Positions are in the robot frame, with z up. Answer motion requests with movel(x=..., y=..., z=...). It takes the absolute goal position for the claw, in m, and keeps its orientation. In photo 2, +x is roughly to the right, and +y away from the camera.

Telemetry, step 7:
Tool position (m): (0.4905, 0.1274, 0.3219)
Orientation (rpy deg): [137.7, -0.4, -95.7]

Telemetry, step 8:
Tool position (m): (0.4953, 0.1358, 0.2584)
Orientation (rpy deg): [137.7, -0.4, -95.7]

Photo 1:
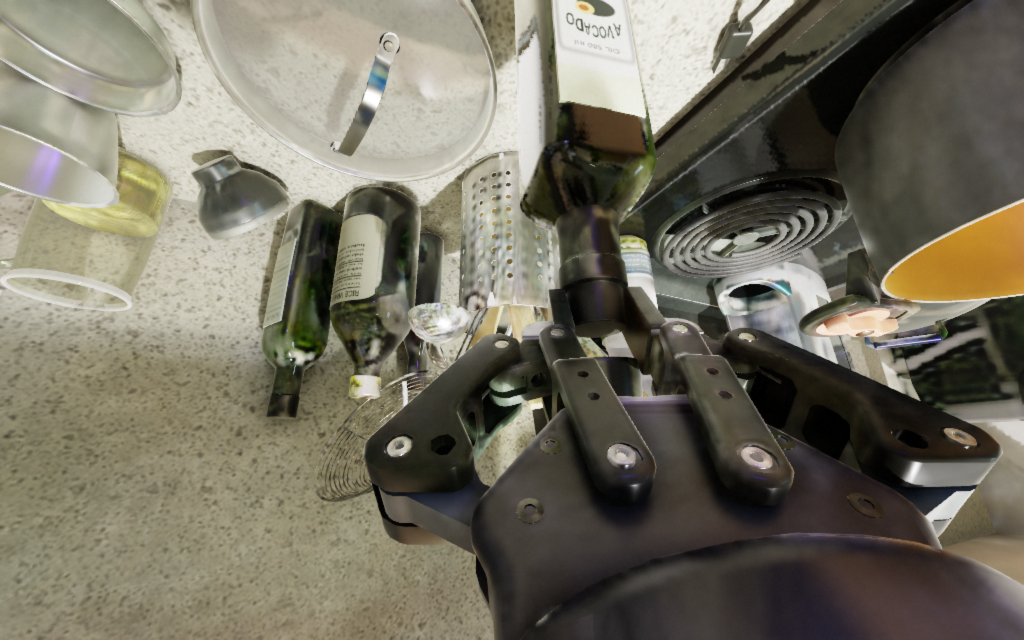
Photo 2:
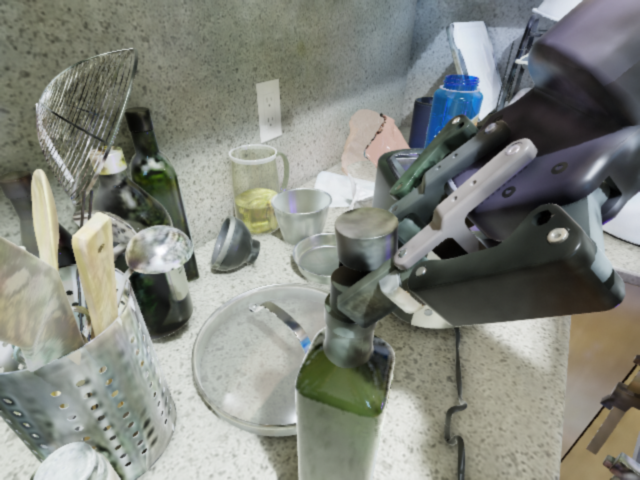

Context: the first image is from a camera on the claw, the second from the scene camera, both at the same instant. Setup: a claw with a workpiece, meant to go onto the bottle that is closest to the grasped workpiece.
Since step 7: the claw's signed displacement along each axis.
(0.0048, 0.0084, -0.0635)
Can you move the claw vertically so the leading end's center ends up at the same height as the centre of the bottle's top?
movel(x=0.4953, y=0.1358, z=0.2432)
